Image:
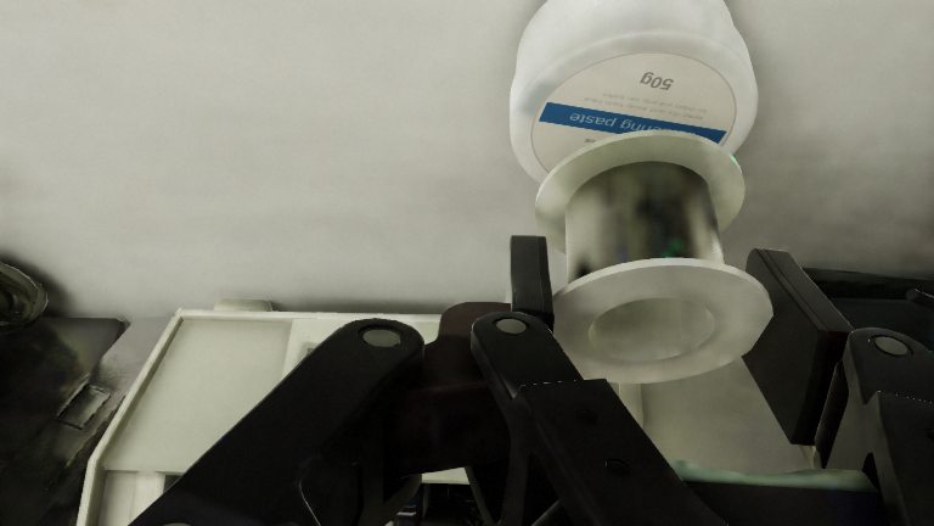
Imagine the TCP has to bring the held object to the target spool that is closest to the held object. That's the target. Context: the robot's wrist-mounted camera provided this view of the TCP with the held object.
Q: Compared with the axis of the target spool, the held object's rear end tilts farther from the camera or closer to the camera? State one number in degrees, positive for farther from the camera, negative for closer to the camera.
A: 1

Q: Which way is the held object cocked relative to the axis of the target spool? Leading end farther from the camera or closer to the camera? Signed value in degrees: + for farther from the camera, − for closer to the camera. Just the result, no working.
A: -1

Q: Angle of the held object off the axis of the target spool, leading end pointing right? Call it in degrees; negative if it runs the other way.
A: 0

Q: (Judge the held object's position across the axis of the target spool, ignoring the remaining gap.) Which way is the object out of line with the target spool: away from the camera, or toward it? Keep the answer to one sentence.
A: It is out of line toward the camera.

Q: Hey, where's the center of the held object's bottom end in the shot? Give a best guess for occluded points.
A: (636, 202)

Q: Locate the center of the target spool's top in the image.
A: (631, 129)

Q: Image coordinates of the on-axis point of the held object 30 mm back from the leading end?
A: (649, 321)

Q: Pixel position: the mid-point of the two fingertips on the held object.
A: (636, 283)

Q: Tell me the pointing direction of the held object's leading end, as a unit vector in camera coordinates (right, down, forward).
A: [0.04, -0.81, 0.59]

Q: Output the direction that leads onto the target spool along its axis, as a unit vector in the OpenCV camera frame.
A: [0.04, -0.80, 0.60]

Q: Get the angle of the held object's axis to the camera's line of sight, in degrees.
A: 50 degrees

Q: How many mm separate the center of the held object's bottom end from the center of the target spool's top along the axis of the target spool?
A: 30 mm

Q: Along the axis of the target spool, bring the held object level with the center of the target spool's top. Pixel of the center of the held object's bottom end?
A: (625, 106)
